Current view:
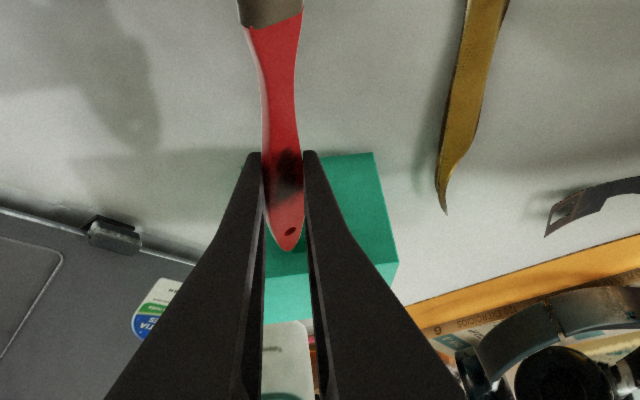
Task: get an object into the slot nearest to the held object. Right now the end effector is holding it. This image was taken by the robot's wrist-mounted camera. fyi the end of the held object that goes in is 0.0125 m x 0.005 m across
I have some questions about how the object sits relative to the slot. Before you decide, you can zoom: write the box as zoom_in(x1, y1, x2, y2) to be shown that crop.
zoom_in(240, 140, 370, 270)
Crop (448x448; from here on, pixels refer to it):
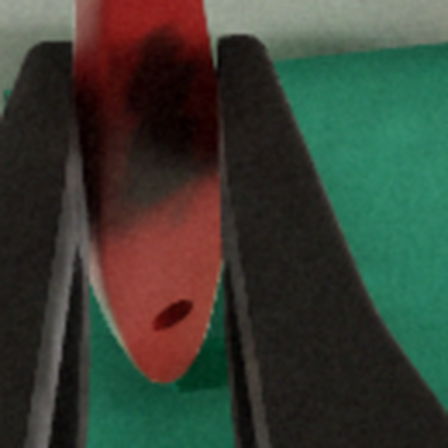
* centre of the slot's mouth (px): [233, 360]
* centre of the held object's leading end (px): [163, 363]
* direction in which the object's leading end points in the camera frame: [-0.02, 0.51, 0.86]
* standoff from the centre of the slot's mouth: 2 mm
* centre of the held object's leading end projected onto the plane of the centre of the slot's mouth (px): [164, 372]
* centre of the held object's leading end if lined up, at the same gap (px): [233, 351]
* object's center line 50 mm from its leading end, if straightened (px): [135, 74]
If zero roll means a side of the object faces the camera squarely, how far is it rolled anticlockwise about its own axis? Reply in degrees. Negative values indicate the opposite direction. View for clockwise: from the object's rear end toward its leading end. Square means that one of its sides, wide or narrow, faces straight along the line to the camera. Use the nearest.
+26
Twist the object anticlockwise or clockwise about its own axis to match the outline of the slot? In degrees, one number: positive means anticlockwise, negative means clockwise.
-24
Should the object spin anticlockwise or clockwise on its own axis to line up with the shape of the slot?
clockwise
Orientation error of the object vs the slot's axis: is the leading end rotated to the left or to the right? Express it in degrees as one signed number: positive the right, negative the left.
-1
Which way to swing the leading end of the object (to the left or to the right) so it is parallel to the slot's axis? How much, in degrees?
right, 1°
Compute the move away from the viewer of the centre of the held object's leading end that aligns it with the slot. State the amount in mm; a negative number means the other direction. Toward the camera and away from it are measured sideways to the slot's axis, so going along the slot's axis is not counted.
+1
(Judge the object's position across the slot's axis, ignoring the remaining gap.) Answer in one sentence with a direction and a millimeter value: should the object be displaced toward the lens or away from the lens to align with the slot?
It should be displaced 1 mm away from the lens.
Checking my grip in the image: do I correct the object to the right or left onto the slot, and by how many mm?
Right, 7 mm
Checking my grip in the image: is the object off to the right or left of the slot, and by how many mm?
Left, 7 mm
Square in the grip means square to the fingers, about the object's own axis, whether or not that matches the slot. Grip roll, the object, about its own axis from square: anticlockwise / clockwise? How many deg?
anticlockwise, 29°
